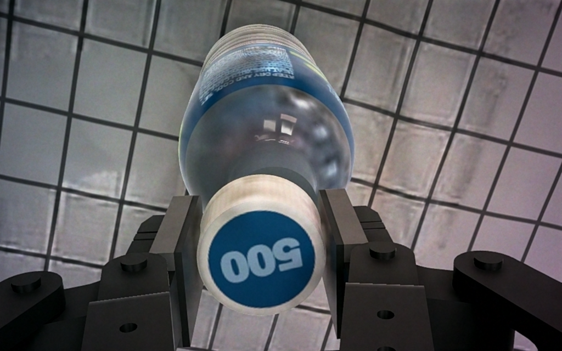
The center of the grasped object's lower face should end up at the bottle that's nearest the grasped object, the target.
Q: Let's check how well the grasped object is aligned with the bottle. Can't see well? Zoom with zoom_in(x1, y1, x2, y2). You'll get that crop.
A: zoom_in(140, 60, 370, 290)
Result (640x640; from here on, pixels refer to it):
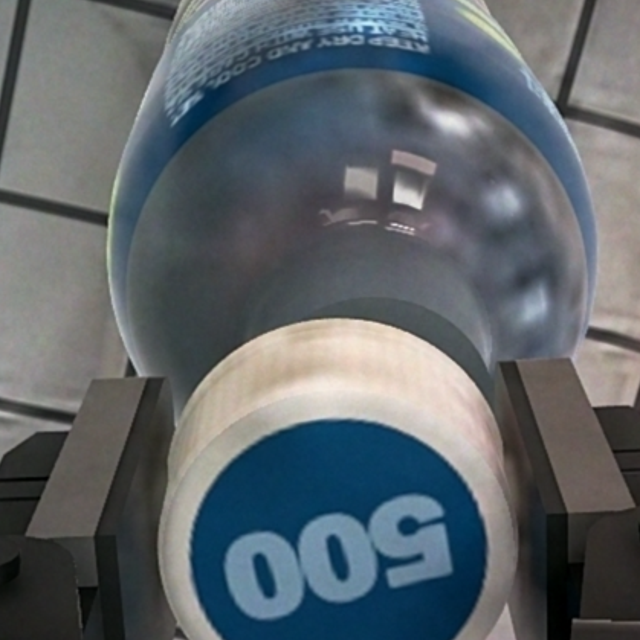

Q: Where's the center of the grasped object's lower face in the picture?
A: (337, 478)

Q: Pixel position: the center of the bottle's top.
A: (372, 414)

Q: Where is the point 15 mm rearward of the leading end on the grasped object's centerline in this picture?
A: (338, 547)

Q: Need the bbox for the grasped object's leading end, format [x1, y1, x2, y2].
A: [167, 318, 504, 629]

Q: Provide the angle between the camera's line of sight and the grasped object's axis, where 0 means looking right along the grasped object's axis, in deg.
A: 23°

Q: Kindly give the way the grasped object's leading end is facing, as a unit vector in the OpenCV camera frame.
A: [-0.04, -0.30, 0.95]

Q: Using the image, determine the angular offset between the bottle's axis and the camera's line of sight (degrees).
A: 23°

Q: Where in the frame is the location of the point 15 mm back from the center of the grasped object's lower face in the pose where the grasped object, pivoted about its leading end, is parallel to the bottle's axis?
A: (341, 553)

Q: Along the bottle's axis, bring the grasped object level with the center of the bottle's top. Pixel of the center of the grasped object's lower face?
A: (333, 416)

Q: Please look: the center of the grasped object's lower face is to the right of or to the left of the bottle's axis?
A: Left

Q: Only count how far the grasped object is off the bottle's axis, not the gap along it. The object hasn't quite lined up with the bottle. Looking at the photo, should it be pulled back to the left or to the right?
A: It should be pulled back to the right.

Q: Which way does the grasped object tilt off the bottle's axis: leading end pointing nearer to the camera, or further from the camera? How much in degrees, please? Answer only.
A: Further, 2°
